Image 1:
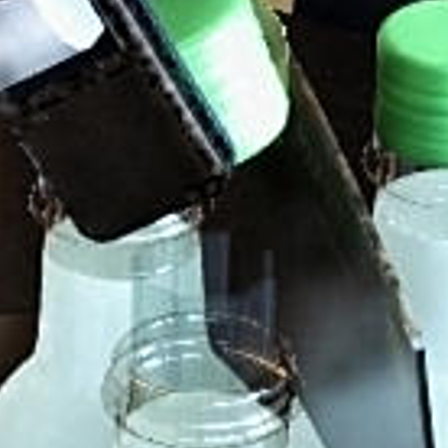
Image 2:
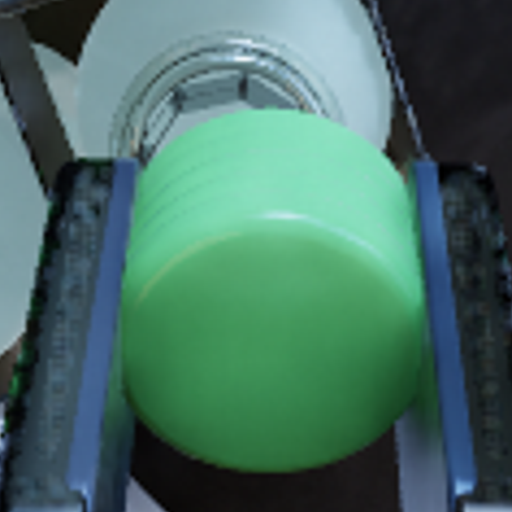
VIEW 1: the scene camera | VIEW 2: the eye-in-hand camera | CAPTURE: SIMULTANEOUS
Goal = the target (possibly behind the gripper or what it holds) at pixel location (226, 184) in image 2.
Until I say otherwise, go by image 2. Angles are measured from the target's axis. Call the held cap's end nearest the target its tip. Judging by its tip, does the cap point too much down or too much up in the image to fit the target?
up
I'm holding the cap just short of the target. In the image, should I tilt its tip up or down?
Down
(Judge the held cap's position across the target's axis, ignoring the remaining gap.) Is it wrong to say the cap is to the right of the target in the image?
No
